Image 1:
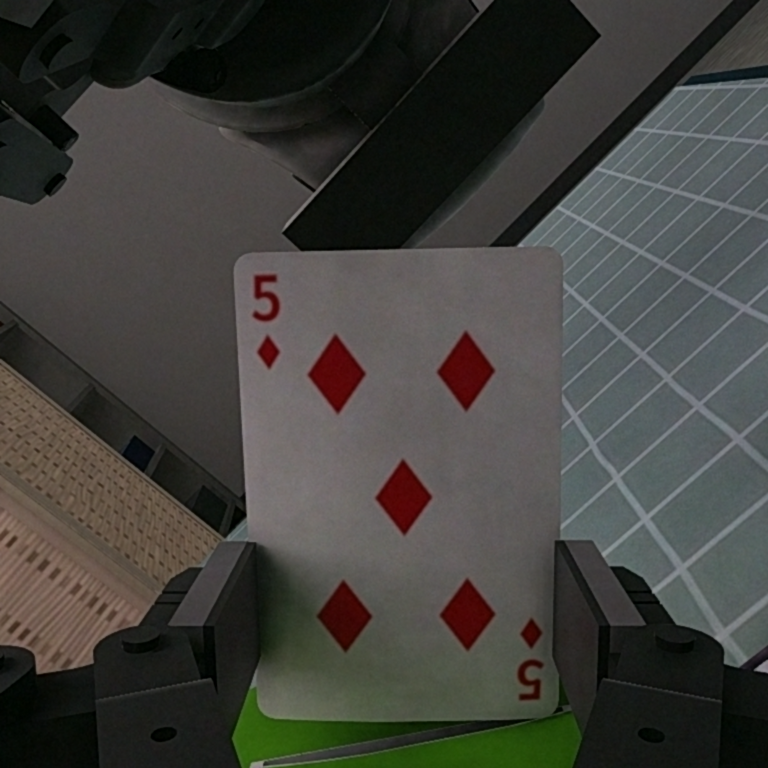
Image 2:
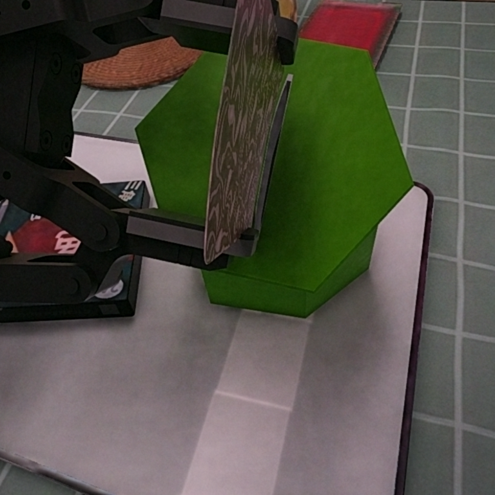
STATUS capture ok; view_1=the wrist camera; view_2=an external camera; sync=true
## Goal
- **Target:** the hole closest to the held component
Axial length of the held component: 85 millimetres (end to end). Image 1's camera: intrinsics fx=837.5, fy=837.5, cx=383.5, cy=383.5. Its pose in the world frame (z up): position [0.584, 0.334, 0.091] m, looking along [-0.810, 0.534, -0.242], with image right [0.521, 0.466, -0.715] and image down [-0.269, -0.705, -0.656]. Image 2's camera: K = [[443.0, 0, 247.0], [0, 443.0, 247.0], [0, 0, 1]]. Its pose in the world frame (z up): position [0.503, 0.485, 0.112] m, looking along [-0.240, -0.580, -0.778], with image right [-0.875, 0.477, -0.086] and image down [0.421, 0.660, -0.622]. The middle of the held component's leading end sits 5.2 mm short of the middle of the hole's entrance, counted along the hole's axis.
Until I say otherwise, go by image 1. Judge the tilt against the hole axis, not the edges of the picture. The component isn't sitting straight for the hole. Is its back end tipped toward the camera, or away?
Toward
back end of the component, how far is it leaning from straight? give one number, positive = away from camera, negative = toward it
-2°
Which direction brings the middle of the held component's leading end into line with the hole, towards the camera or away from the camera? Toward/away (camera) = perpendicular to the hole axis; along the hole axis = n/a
Away
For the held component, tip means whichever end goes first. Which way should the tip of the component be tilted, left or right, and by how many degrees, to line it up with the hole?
Right, 11 degrees
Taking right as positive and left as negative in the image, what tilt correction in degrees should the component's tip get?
11°
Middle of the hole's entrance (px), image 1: (411, 739)
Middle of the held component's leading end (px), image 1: (407, 719)
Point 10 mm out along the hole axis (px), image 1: (401, 691)
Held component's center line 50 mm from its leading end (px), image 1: (402, 455)
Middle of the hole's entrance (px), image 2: (270, 155)
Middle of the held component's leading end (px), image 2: (265, 151)
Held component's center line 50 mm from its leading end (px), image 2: (249, 132)
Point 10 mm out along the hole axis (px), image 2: (269, 148)
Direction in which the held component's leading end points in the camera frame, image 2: [0.12, -0.12, 0.99]
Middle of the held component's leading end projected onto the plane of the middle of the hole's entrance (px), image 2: (266, 155)
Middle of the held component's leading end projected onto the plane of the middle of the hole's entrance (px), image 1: (412, 744)
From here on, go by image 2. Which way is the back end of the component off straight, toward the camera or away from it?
Toward the camera, by 10°.
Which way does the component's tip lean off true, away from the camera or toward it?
Away
